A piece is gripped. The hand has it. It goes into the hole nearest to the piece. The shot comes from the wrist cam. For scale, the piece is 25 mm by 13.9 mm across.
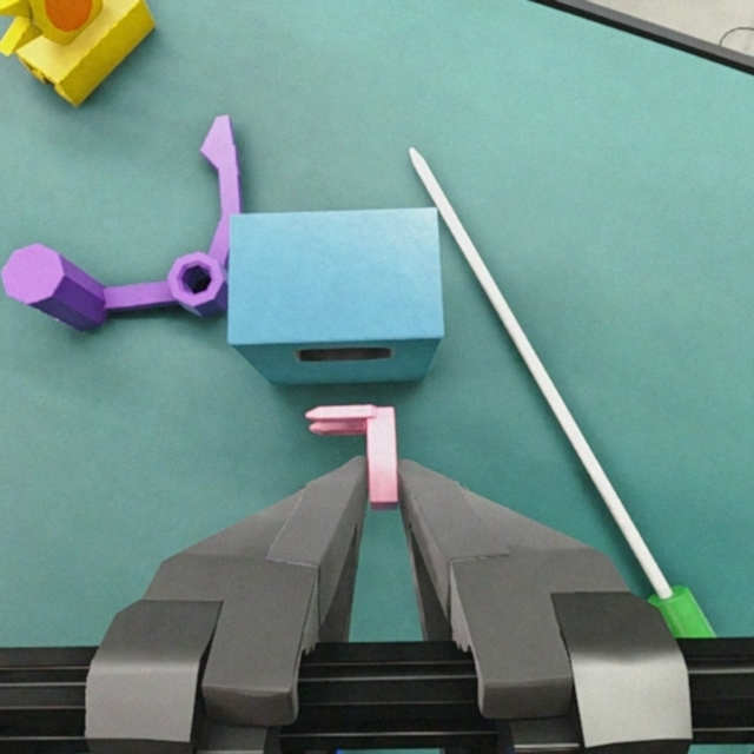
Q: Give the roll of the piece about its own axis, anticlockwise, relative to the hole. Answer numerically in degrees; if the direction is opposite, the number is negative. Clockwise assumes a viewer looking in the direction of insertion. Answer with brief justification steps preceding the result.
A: Across its leading end, its midline runs from [308, 417] to [393, 413]
Matched to the hole, that would run from [308, 417] to [393, 413]
So it's rolled about 0°
Answer: 0

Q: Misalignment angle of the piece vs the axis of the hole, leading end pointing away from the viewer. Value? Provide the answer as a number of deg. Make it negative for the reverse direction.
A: 16

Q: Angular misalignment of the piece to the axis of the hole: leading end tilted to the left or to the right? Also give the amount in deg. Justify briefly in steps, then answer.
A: Leading end at [350, 415]
10 mm back along its center line: [351, 447]
If it were straight, that would be at [351, 449]
The difference has a component of 0.3 px to the left
At about 3.45 px/mm, that's 0.3 / 3.45 = 0.1 mm
Its rear end leans asin(0.1 / 10) = 1° that way, so its leading end points to the right
Answer: 1 degree right

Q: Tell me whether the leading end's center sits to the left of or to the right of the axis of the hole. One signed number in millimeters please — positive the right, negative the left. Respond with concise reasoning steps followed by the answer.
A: Leading end at [350, 415], hole at [344, 354]
Gap along the axis ≈ 16.8 mm
Pushed straight in, it lands at [349, 359]
Its miss has a component of 5.2 px to the right
Scale that way ≈ 3.39 px/mm
Offset = 5.2 / 3.39 = 1.5 mm
Answer: 1.5

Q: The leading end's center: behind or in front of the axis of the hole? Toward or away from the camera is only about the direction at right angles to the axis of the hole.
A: behind
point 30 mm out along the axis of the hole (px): [346, 459]
